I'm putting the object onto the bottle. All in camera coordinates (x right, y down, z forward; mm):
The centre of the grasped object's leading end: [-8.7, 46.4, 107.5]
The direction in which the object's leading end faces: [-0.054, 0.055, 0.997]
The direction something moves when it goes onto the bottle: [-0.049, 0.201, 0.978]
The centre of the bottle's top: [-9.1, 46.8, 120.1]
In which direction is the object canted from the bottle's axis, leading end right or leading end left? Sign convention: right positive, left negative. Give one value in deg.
-0.3
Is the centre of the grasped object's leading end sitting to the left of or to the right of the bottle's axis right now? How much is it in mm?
left, 0.2 mm
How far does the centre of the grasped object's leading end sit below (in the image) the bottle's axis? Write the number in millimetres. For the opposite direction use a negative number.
+2.1
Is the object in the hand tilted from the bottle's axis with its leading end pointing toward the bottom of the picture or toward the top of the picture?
up
